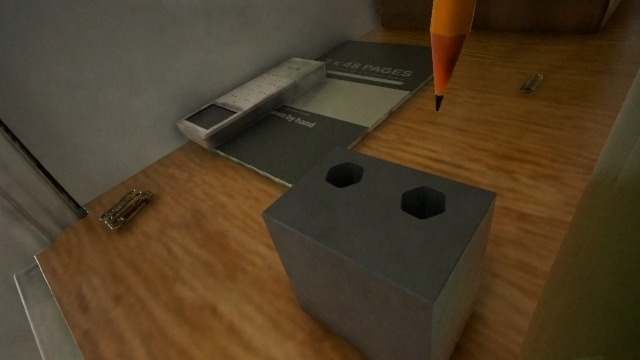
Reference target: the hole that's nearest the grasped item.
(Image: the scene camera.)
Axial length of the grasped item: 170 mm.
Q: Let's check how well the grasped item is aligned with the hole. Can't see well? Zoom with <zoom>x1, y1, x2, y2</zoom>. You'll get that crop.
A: <zoom>240, 0, 600, 360</zoom>
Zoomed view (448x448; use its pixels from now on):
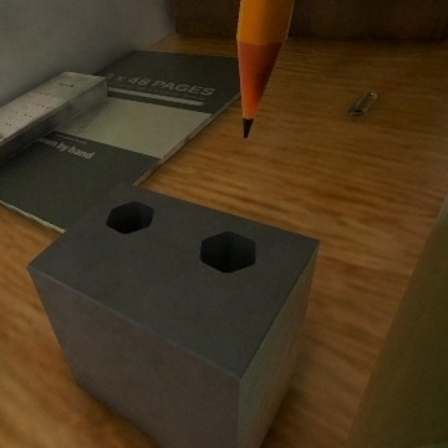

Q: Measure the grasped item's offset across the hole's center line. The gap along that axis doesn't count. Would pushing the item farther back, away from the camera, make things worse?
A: No

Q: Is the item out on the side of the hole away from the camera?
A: No

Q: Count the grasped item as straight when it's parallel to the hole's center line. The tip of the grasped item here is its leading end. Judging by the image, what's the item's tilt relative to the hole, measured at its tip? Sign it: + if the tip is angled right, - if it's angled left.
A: -5°

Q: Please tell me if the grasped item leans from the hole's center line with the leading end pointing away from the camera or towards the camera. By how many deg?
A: away, 1°

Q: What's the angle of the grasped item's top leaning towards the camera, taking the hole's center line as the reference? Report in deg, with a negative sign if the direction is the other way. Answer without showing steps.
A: 1
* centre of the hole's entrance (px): (227, 251)
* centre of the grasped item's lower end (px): (245, 137)
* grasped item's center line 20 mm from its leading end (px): (264, 13)
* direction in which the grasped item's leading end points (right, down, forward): [0.10, 0.75, 0.66]
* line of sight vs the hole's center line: 46°
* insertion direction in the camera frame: [0.19, 0.76, 0.62]
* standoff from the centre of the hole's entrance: 29.4 mm
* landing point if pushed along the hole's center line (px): (241, 258)
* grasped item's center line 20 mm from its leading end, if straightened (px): (249, 14)
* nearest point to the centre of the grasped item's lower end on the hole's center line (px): (228, 133)
